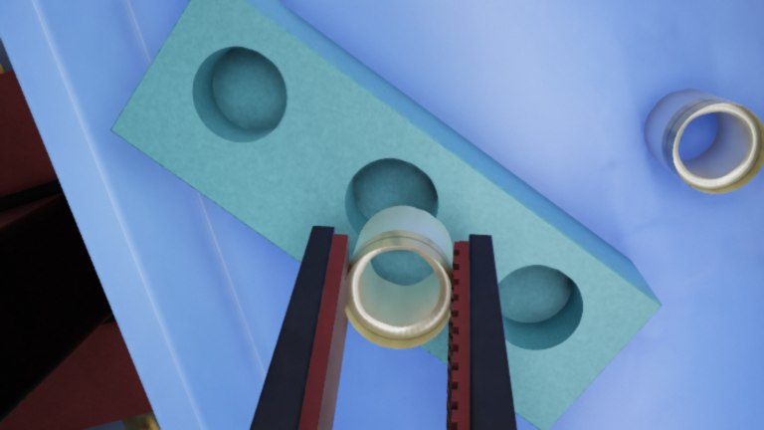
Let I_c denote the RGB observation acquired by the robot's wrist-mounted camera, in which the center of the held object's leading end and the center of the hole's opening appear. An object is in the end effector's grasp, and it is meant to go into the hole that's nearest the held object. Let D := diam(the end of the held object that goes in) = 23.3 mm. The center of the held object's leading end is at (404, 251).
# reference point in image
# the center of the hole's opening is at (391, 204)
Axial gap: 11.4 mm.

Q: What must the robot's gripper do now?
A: Move the object 5.5 mm left and 7.8 mm closer to the camera. Then guide it straight in.

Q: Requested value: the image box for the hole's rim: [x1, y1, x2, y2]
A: [345, 158, 438, 248]

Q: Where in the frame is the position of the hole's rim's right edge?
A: (437, 213)

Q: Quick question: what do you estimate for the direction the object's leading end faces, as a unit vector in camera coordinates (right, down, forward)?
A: [0.07, -0.28, 0.96]

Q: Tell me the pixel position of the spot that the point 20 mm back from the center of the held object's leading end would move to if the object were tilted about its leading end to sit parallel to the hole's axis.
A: (400, 279)

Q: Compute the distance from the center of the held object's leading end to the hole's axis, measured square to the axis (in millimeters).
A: 9.6
